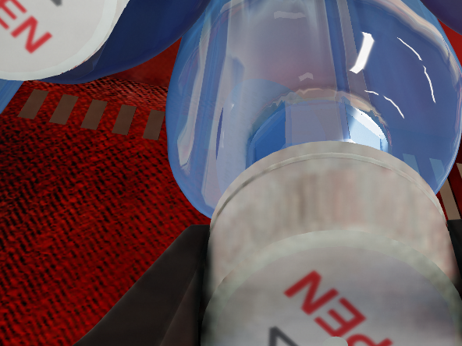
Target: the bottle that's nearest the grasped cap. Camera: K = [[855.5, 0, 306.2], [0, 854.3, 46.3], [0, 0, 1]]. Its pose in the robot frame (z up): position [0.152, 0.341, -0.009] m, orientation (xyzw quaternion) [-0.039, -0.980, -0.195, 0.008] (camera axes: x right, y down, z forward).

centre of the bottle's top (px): (322, 207)
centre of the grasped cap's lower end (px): (327, 244)
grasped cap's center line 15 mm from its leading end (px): (333, 319)
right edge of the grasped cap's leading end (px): (447, 234)
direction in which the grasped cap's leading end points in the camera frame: [-0.02, -0.38, 0.92]
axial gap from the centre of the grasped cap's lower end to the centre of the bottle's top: 24 mm
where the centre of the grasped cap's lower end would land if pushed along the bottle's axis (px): (319, 156)
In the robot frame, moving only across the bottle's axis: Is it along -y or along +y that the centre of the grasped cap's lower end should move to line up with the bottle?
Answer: +y
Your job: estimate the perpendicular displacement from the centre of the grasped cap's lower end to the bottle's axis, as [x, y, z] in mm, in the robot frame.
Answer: [0.2, 9.6, 0.0]
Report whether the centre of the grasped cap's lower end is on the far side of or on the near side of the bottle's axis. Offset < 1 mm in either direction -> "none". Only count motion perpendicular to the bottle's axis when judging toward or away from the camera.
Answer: near side
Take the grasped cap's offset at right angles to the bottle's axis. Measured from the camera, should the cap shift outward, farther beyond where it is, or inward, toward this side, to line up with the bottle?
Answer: Outward
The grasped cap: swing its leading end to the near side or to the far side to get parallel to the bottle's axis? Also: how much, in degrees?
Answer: 0°
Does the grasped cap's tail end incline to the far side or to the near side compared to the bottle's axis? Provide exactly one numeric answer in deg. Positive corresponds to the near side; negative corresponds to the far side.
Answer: 0
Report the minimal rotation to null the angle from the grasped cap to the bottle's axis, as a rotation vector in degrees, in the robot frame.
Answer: [0, -1, 0]
